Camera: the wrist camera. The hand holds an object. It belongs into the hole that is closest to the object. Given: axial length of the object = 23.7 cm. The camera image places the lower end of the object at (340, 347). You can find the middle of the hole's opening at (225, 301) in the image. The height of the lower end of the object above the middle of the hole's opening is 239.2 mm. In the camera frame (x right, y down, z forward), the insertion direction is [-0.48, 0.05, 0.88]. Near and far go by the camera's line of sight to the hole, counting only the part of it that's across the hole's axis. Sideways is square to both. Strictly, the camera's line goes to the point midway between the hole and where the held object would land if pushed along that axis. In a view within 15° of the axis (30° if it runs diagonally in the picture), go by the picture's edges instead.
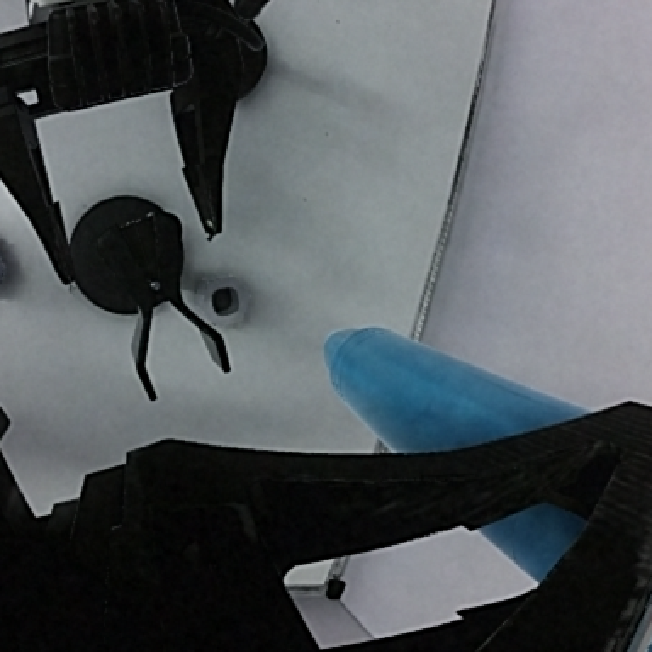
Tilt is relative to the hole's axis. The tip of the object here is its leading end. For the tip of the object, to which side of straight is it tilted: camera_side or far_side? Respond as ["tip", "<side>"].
["tip", "far_side"]

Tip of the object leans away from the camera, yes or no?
Yes

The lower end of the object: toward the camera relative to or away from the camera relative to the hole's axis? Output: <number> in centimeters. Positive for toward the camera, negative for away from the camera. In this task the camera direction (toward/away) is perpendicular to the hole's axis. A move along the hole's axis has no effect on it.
1.26

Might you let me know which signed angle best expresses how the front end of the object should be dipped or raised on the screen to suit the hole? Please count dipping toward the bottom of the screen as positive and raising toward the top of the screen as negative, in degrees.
+5°

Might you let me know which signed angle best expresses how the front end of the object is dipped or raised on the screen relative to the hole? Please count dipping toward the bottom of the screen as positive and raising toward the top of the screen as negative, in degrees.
-5°

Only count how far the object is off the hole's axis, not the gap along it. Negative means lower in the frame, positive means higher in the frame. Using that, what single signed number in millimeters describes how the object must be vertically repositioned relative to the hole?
-2.6 mm

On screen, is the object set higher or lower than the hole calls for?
higher
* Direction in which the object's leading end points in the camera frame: [-0.32, 0.04, 0.95]
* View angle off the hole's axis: 16 degrees
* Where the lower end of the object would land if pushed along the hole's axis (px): (214, 293)
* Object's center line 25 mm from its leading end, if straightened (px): (370, 359)
